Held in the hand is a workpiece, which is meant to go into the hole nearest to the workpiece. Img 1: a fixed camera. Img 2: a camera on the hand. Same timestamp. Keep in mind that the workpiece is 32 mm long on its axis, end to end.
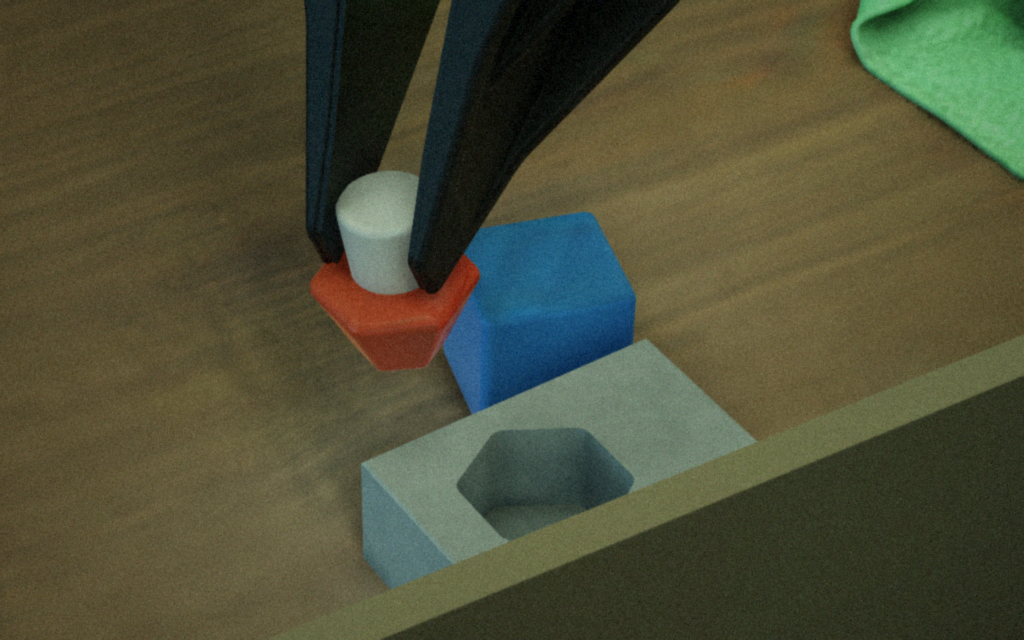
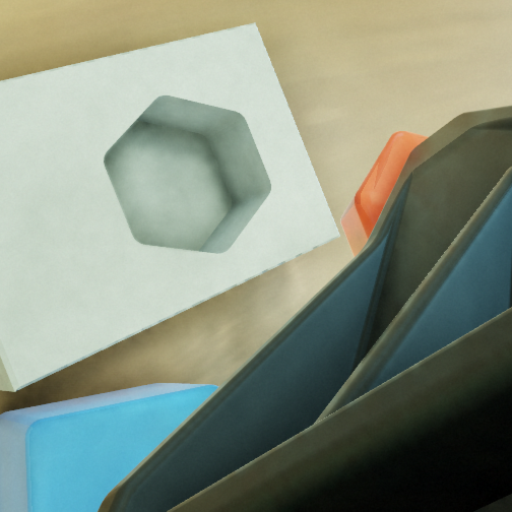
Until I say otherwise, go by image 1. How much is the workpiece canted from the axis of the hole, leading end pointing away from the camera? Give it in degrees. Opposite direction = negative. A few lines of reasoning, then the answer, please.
If it were straight, the workpiece would be seen about 49° from end-on
It's seen about 48° from end-on
Its rear end leans 49 - 48 = 1° nearer to the camera, so its leading end points further from the camera
Answer: 1

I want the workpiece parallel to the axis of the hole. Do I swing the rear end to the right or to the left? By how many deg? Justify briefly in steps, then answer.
Leading end at [401, 344]
30 mm back along its center line: [387, 210]
If it were straight, that would be at [400, 207]
The difference has a component of 12.3 px to the left
At about 6.06 px/mm, that's 12.3 / 6.06 = 2.0 mm
Its rear end leans asin(2.0 / 30) = 4° that way, so its leading end points to the right
Answer: Right, 4°

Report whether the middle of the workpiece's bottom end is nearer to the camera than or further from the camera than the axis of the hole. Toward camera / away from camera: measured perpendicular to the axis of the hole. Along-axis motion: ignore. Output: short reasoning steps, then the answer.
Image 1: leading end at [401, 344], hole at [545, 482]
Image 2: leading end at [375, 227], hole at [192, 174]
Let g be the gap along the axis, d the offset away from image 1's camera, and s the offset to the right in image 1
s ≈ -25.6 mm
In image 1 it looks 22.8 mm out along the axis: 0.72 g + 0.69 d + 0.03 s = 22.8
In image 2 it looks 22.5 mm out along the axis: 0.39 g - 0.61 d - 0.69 s = 22.5
Solving: g = 25.0 mm, d = 8.1 mm
Answer: Further

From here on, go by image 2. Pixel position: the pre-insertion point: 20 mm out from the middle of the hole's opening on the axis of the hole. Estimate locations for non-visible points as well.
[236, 151]

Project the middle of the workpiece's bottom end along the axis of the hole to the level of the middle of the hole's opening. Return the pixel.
[308, 244]

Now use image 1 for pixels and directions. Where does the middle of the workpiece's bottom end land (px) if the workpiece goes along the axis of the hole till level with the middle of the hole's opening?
[402, 449]

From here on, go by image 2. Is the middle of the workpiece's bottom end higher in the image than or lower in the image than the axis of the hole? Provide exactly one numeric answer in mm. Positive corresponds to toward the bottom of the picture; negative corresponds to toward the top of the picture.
20.3

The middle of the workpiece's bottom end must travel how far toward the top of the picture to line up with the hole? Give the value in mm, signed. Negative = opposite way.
20.3

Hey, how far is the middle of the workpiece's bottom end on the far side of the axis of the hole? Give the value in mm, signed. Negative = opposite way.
17.6
